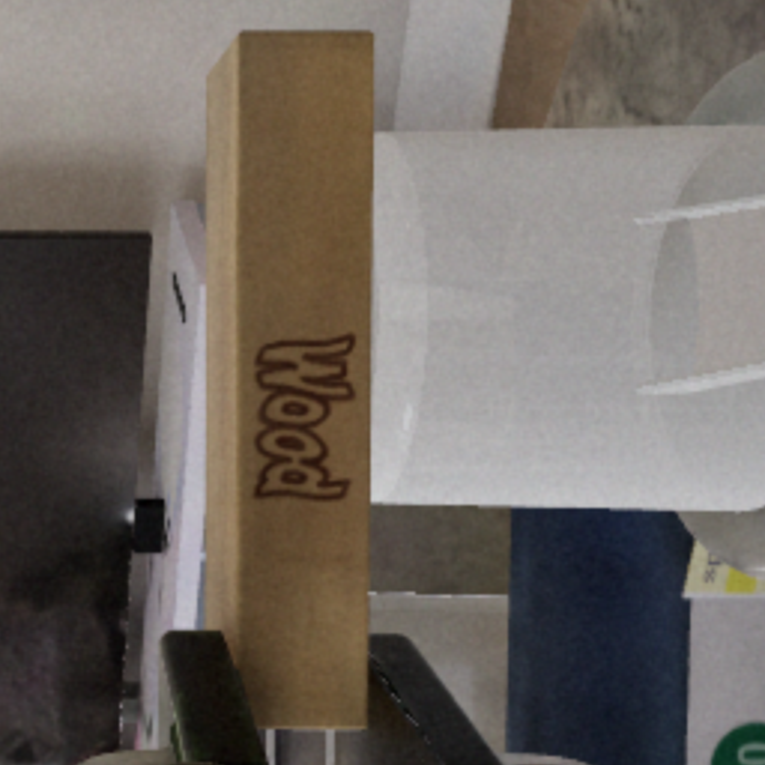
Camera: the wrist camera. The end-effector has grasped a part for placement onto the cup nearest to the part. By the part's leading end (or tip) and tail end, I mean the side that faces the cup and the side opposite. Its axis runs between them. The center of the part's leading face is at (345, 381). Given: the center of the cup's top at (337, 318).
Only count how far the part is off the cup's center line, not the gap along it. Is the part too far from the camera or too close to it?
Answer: Too close to the camera, by 9.5 mm.
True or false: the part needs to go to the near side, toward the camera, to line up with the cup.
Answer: False
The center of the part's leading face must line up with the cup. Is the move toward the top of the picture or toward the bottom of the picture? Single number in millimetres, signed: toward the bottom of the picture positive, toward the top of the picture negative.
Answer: -7.4
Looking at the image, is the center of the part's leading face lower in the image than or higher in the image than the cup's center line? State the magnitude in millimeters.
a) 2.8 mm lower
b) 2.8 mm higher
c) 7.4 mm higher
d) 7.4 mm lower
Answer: d
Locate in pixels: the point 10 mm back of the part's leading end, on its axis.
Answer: (257, 382)
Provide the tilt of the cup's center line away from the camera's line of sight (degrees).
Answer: 76 deg
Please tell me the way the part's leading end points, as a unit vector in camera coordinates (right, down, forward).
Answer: [1.00, -0.01, 0.00]
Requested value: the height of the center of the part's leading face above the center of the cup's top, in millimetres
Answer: 1.4 mm
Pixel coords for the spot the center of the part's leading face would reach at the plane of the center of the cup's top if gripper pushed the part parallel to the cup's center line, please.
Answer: (357, 381)
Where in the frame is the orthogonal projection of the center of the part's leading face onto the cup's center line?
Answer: (326, 318)
